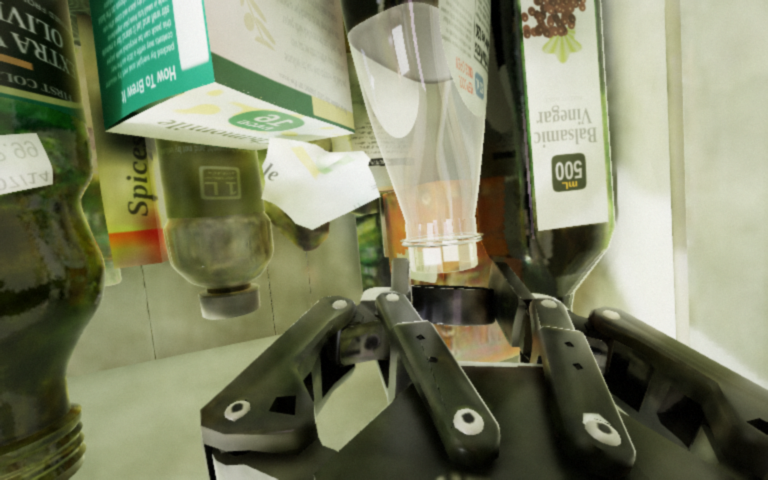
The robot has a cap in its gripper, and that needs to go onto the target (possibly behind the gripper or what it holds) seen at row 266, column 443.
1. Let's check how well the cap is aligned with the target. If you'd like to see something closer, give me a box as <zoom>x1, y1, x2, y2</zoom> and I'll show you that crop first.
<zoom>400, 230, 540, 370</zoom>
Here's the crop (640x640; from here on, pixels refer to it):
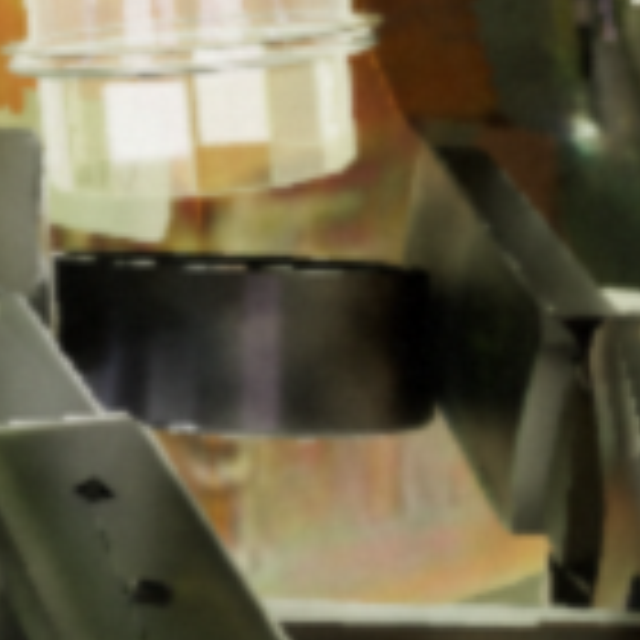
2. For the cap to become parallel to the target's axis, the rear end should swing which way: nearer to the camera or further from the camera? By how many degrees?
further, 10 degrees
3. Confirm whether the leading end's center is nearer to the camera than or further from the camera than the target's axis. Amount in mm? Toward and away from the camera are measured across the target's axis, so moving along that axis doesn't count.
Hard to tell from this view: somewhere between 18.0 mm nearer and 6.0 mm nearer. A closer look or another angle would help.
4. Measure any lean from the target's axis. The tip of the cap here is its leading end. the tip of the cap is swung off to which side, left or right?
right
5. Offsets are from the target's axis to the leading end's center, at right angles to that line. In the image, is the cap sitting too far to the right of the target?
Yes
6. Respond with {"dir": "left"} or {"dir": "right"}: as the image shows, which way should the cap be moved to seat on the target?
{"dir": "left"}
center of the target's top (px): [198, 168]
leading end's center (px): [231, 257]
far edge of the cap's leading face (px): [226, 249]
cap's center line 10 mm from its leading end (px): [230, 356]
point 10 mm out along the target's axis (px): [206, 258]
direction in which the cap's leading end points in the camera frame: [0.02, -1.00, 0.08]
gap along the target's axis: 6.8 mm
